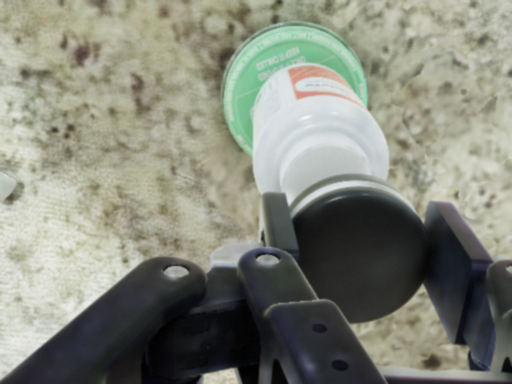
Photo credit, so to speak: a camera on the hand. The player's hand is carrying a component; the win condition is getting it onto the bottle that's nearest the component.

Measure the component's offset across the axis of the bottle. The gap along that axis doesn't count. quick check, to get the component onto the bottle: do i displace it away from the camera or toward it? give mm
toward the camera, 3 mm
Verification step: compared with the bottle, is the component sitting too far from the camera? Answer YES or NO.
YES
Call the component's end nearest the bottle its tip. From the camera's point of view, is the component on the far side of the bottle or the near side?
The far side
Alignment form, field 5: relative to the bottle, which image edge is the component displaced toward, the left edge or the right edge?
Right edge
